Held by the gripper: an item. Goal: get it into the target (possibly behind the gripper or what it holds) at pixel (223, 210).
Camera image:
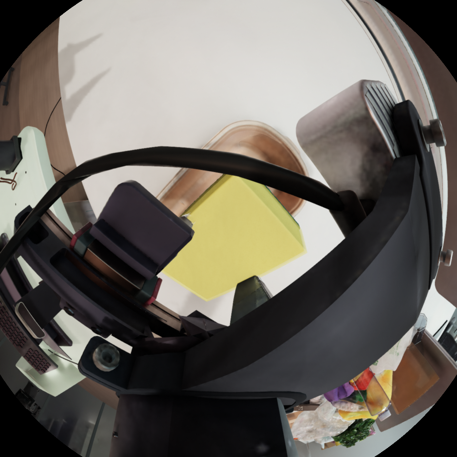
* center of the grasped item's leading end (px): (223, 230)
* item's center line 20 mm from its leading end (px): (218, 246)
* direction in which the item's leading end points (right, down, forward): [0.14, -0.59, 0.79]
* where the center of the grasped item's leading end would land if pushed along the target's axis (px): (222, 221)
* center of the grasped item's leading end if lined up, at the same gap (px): (223, 217)
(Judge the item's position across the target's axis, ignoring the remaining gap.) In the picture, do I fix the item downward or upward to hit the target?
Fix it upward in the picture.
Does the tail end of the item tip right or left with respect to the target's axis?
left
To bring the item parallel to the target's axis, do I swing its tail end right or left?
right
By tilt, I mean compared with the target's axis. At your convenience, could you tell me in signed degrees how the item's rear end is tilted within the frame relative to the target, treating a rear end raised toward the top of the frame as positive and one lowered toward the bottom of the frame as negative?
-19°
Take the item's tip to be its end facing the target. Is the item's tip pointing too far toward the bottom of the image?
No
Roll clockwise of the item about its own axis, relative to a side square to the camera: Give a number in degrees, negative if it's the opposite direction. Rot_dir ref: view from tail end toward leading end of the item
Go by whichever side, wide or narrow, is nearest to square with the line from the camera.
32
